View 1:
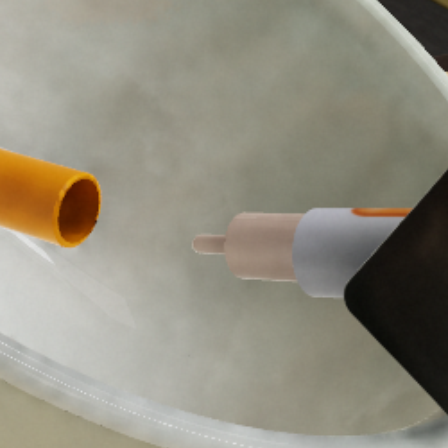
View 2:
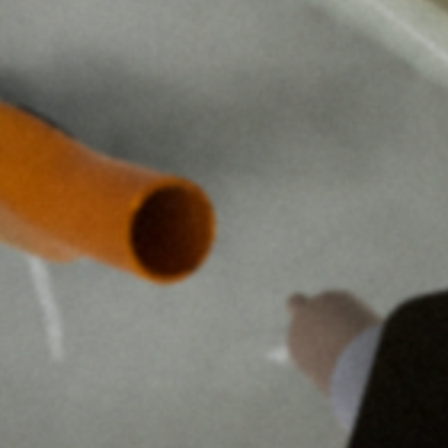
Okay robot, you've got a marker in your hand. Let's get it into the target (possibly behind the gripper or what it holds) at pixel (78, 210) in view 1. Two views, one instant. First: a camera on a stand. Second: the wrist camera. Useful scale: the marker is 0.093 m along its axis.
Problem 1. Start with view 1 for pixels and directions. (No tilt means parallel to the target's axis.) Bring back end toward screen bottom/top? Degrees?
Toward screen bottom, 12°
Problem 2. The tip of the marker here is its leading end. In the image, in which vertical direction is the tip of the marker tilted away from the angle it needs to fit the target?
Down
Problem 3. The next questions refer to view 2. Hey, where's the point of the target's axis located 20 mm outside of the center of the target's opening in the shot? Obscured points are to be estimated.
[287, 269]
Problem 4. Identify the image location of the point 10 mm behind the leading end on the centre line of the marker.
[342, 346]
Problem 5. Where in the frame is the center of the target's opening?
[171, 231]
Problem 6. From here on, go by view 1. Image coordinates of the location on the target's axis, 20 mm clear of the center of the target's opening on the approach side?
[204, 249]
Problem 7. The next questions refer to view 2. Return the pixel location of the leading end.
[293, 301]
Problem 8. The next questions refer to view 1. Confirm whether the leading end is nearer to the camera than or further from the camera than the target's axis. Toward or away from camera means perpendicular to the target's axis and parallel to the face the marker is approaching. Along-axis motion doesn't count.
nearer
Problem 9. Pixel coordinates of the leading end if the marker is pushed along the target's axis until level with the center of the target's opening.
[67, 204]
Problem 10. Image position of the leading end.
[193, 243]
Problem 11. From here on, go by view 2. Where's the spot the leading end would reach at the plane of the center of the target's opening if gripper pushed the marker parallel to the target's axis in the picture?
[176, 260]
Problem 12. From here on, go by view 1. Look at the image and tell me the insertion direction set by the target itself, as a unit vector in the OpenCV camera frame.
[-0.76, -0.22, 0.61]
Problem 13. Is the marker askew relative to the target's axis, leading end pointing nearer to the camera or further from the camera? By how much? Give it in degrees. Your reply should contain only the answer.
further, 6°
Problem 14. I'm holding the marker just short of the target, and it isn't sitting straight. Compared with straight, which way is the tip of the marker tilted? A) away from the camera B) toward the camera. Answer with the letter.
A
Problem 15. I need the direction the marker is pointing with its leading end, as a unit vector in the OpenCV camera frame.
[-0.74, 0.01, 0.67]
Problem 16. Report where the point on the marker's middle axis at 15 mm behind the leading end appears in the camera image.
[297, 247]
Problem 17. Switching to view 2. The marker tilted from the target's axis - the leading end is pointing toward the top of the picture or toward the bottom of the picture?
up
